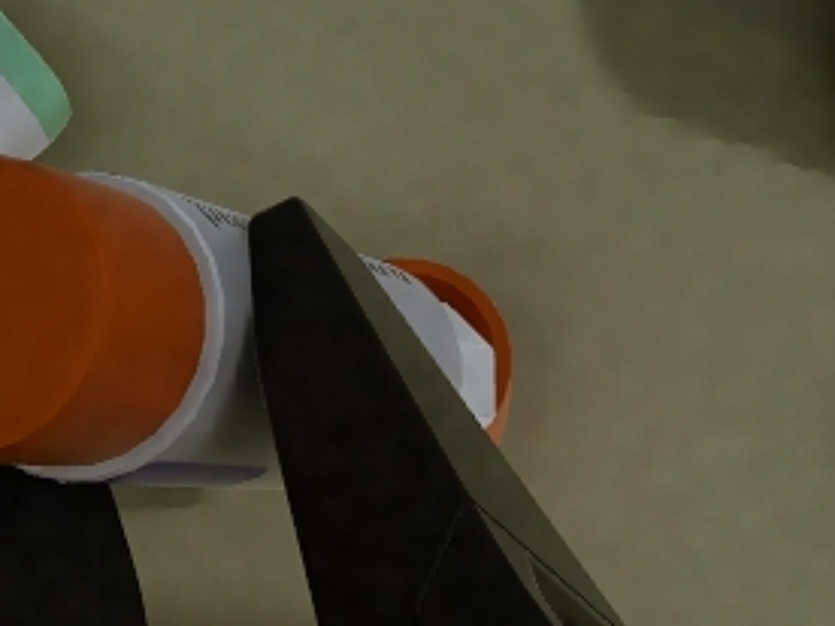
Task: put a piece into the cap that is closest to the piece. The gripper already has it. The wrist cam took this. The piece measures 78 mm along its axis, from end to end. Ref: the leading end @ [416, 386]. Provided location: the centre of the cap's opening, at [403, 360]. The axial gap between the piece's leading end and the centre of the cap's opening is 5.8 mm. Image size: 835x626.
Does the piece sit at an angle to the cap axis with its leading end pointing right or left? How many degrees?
18 degrees right

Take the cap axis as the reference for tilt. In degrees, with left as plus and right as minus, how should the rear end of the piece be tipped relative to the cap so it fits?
-18°

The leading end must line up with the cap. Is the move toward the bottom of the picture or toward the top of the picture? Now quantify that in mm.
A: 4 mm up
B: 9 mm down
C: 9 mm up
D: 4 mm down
A

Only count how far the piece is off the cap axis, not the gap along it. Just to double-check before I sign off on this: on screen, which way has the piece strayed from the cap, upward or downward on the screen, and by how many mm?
Downward, 4 mm

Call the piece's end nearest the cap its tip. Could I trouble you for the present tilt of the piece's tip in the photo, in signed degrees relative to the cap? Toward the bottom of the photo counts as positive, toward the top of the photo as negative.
-10°

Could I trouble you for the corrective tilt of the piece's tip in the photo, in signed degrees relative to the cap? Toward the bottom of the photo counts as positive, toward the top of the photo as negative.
+10°

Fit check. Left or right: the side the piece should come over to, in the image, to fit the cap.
Left

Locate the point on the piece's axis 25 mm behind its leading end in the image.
[314, 368]

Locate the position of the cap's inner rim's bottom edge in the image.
[400, 451]

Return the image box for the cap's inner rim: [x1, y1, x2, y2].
[311, 272, 495, 450]

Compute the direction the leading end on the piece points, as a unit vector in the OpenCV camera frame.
[0.25, 0.10, 0.96]

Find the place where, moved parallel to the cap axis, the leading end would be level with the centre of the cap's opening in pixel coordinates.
[417, 401]

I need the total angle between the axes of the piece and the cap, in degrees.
21
